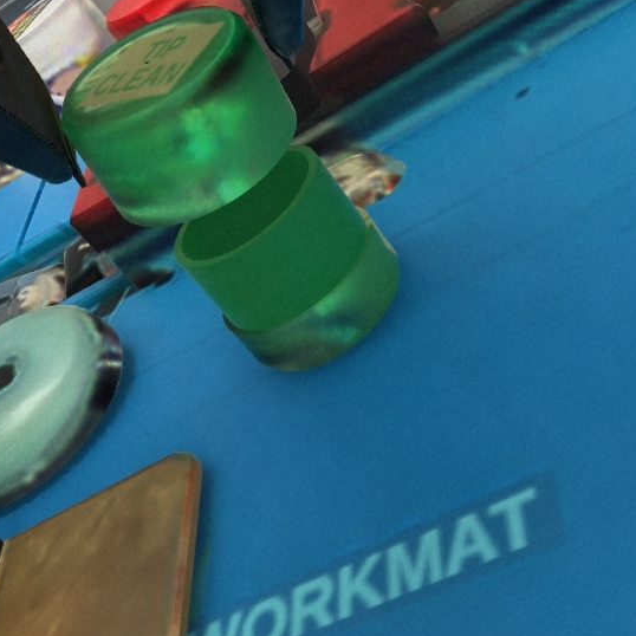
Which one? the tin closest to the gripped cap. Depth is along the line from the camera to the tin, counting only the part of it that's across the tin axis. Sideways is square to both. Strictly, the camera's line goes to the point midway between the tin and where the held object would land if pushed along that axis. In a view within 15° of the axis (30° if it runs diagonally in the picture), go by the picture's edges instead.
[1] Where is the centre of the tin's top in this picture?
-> (243, 204)

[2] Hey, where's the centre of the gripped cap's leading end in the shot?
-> (204, 156)

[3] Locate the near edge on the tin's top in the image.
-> (267, 233)

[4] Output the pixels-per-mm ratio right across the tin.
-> 6.7

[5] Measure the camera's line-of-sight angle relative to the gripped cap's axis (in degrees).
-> 62°

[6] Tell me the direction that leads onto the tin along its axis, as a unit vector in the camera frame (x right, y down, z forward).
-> [0.55, 0.68, 0.48]

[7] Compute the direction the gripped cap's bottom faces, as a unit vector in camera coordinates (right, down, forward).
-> [0.41, 0.69, 0.60]

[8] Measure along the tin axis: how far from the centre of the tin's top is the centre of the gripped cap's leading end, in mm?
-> 8.8 mm

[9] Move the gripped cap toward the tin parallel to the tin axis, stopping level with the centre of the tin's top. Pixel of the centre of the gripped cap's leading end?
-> (239, 200)

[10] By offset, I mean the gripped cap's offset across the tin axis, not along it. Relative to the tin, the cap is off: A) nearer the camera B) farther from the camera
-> B

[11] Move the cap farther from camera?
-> No

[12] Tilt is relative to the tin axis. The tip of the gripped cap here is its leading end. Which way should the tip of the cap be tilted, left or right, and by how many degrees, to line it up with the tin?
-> Right, 7 degrees

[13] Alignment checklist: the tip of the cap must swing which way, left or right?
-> right

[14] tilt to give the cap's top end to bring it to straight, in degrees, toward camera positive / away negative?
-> -8°

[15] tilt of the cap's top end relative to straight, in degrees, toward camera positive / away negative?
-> +8°
